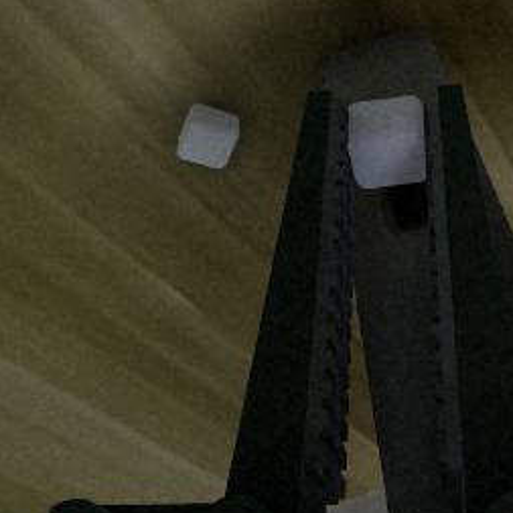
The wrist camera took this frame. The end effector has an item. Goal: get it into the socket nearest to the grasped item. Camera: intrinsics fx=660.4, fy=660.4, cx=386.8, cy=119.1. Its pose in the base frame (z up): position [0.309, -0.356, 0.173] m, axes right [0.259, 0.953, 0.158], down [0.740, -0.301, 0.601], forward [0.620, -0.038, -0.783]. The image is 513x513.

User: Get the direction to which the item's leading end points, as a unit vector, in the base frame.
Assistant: [0.98, -0.12, -0.12]
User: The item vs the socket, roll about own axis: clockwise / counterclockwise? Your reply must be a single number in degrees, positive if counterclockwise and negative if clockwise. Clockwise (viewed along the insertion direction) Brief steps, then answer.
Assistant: Across its leading end, its midline runs from (357, 172) to (428, 162)
Matched to the socket, that would run from (357, 175) to (428, 159)
So it's rolled about 5° clockwise
Answer: -5
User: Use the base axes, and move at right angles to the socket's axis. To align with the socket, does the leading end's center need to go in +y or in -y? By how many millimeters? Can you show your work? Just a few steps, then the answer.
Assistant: Move right ≈ 4.9 mm, along [0.00, 1.00, -0.05]
Move away from the camera ≈ 0.8 mm, along [0.00, -0.05, -1.00]
y: 4.9 × 1.0 + 0.8 × -0.05 = 4.9 mm
Answer: +y, 4.9 mm
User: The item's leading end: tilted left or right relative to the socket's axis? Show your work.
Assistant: Leading end at (392, 167)
10 mm back along its center line: (387, 136)
If it were straight, that would be at (380, 133)
The difference has a component of 5.7 px right
At about 4.83 px/mm, that's 5.7 / 4.83 = 1.2 mm
Its back end leans asin(1.2 / 10) = 7° that way, so its leading end points left
Answer: left
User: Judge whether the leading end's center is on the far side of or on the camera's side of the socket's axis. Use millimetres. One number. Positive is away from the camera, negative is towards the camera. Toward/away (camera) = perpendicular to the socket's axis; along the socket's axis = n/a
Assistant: -0.8
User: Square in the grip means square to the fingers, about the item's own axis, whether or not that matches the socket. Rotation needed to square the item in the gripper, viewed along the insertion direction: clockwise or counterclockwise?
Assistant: Clockwise
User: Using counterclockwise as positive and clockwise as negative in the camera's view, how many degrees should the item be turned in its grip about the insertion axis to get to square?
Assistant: -6°
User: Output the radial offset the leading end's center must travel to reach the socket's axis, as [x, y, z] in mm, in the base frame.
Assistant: [0.0, 4.9, -1.0]
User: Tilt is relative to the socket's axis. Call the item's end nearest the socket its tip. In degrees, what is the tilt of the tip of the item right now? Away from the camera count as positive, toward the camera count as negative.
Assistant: +7°
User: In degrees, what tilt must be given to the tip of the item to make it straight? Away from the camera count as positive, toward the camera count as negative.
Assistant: -7°
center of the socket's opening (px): (426, 196)
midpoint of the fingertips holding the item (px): (388, 138)
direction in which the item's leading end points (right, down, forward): [0.12, 0.69, 0.71]
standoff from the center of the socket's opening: 12.6 mm
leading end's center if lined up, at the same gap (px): (413, 157)
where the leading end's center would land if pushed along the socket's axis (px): (406, 205)
